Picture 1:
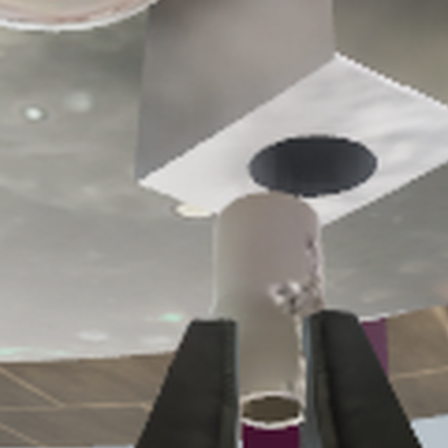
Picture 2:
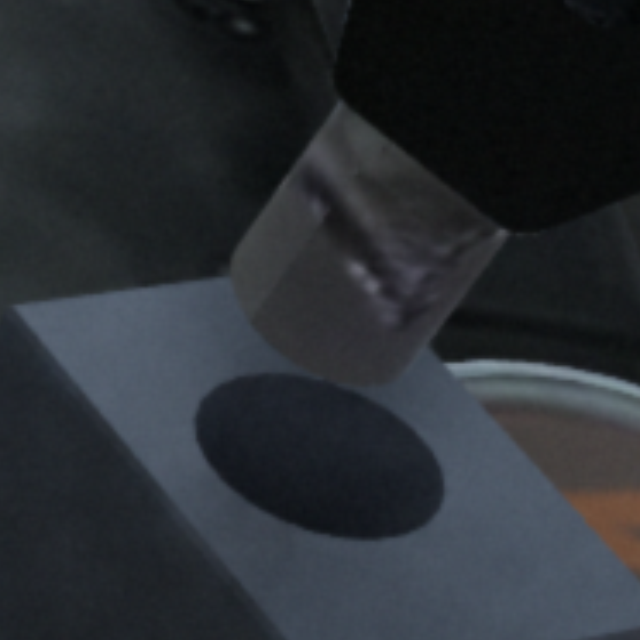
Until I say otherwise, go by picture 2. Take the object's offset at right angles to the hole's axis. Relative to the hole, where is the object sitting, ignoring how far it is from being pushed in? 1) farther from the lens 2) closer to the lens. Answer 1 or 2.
1
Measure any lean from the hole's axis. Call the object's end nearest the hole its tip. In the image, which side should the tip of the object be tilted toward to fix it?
Right
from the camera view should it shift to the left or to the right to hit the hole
to the right
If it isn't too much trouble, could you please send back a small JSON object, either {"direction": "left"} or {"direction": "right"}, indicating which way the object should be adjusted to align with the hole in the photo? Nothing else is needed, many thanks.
{"direction": "right"}
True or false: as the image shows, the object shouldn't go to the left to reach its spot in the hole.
True
